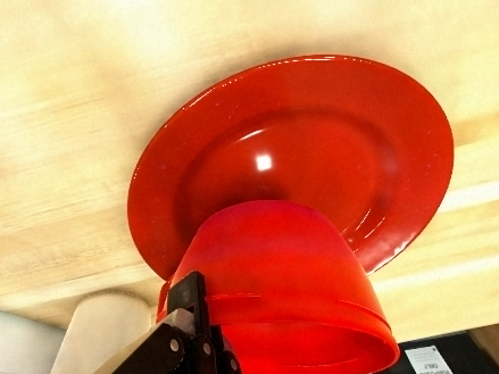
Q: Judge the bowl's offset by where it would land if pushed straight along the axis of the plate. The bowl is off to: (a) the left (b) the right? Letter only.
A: a

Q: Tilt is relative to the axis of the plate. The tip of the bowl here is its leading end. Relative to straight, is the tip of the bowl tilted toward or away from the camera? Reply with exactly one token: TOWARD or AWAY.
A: TOWARD

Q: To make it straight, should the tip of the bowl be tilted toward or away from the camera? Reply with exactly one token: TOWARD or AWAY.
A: AWAY

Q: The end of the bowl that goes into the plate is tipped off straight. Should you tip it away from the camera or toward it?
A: away

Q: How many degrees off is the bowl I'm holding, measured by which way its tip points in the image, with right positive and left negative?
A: 11°

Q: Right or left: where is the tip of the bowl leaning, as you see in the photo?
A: right
